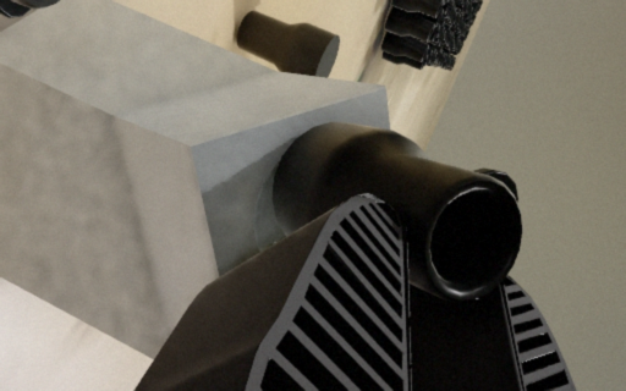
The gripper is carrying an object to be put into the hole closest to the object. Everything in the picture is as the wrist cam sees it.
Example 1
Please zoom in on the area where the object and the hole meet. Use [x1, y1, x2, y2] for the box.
[220, 0, 600, 380]
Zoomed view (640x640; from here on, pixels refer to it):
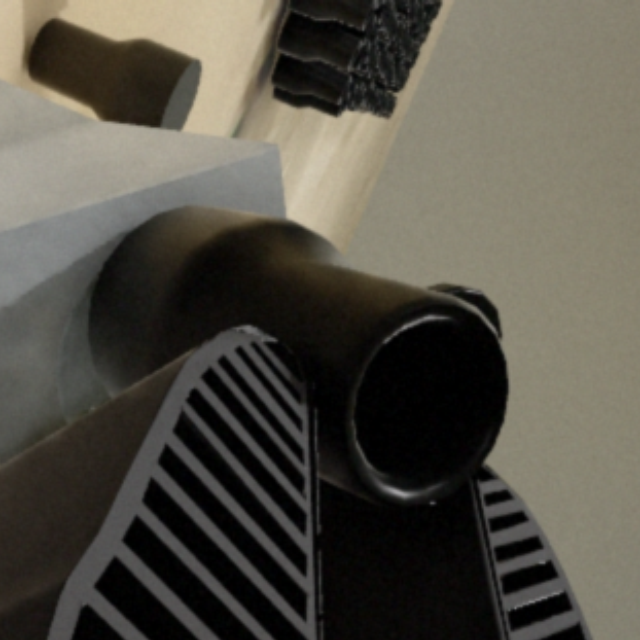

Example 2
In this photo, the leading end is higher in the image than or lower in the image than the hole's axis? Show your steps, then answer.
Leading end at [192, 318], hole at [159, 357]
Gap along the axis ≈ 2.5 mm
Pushed straight in, it lands at [180, 314]
Its miss has a component of 47.9 px up in the image
Scale that way ≈ 8.53 px/mm
Offset = 47.9 / 8.53 = 5.6 mm
Answer: higher

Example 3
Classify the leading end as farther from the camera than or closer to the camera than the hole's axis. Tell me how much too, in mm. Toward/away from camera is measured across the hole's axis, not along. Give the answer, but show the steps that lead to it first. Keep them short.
Leading end at [192, 318], hole at [159, 357]
Gap along the axis ≈ 2.5 mm
Pushed straight in, it lands at [180, 314]
Its miss has a component of 2.7 px farther from the camera
Scale that way ≈ 6.8 px/mm
Offset = 2.7 / 6.8 = 0.4 mm
Answer: farther, 0.4 mm

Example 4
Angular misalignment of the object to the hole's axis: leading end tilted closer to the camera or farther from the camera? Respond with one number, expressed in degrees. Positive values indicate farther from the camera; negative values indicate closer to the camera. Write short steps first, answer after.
Leading end at [192, 318]
30 mm back along its center line: [348, 376]
If it were straight, that would be at [377, 387]
The difference has a component of 28.8 px closer to the camera
At about 7.47 px/mm, that's 28.8 / 7.47 = 3.9 mm
Its tail end leans asin(3.9 / 30) = 7° that way, so its leading end points farther from the camera
Answer: 7
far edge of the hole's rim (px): [242, 389]
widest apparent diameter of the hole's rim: 234 px
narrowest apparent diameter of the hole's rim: 186 px
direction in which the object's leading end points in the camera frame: [-0.45, -0.18, 0.87]
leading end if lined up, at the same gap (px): [171, 363]
